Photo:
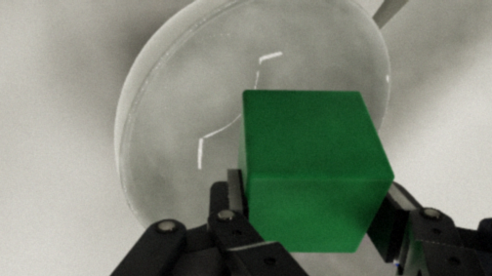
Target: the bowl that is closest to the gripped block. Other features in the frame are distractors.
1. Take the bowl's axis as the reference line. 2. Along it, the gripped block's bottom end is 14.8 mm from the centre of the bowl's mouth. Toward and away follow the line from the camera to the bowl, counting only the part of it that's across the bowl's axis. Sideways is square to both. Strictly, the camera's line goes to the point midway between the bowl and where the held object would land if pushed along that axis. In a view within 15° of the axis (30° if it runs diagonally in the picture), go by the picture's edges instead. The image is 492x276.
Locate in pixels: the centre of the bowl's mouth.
(267, 145)
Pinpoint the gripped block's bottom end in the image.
(292, 133)
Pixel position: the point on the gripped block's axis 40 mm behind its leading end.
(305, 200)
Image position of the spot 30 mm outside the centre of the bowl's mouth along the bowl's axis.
(299, 180)
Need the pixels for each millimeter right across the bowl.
2.0
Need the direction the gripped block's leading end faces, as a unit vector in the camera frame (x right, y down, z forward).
[0.01, -0.74, 0.67]
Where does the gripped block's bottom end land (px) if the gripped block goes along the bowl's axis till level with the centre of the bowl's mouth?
(276, 117)
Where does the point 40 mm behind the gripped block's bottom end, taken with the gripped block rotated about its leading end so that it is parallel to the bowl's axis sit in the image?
(347, 184)
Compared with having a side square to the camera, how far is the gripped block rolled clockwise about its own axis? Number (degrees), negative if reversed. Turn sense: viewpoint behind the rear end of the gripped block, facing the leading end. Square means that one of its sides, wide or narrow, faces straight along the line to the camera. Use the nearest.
16
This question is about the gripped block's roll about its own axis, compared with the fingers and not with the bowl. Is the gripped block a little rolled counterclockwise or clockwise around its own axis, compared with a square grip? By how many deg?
Clockwise, 1°
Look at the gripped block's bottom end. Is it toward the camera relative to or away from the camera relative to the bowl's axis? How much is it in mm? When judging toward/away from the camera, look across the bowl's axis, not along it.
Toward, 9.7 mm
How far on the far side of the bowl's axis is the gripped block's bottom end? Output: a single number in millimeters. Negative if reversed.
-9.7
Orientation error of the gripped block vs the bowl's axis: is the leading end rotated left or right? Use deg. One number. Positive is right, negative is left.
23
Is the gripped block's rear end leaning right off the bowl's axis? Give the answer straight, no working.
No
